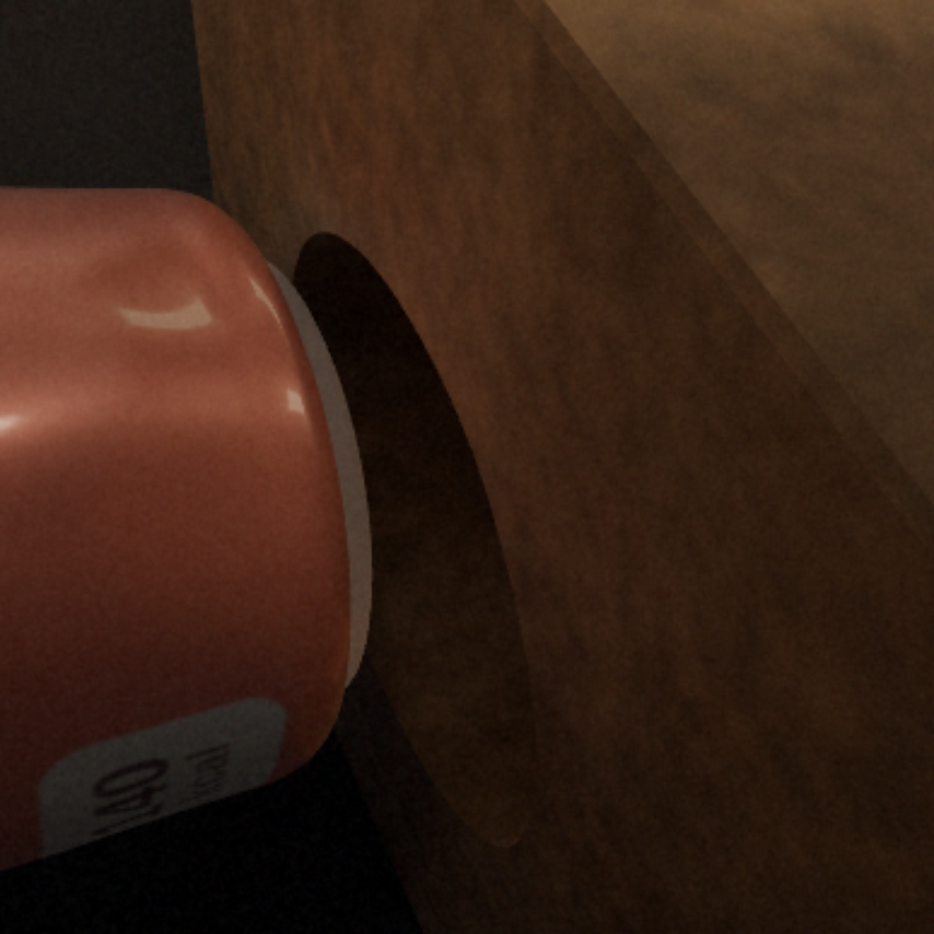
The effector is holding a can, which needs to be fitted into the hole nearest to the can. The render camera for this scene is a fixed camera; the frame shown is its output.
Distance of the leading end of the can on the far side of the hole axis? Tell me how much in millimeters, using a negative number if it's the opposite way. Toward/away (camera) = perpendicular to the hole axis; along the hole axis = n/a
11.8
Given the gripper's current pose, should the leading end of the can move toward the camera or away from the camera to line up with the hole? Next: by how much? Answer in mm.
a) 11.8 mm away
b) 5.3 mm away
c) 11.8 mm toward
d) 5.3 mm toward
c
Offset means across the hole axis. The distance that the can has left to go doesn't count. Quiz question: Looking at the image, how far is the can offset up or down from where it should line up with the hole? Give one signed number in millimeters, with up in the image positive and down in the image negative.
+10.5 mm
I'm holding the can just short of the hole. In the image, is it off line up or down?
up
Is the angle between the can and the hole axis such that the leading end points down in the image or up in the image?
down
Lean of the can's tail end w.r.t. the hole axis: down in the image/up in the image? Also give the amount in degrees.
5° up
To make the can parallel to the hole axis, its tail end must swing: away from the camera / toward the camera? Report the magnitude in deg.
7° away
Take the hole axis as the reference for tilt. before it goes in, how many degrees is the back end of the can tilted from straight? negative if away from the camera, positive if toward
+7°
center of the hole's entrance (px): (398, 549)
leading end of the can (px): (287, 482)
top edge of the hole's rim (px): (304, 235)
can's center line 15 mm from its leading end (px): (148, 502)
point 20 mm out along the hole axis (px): (212, 601)
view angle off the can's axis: 74°
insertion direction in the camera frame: [0.82, -0.28, 0.49]
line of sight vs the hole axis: 76°
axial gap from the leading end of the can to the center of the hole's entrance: 7.2 mm
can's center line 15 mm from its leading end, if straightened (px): (149, 515)
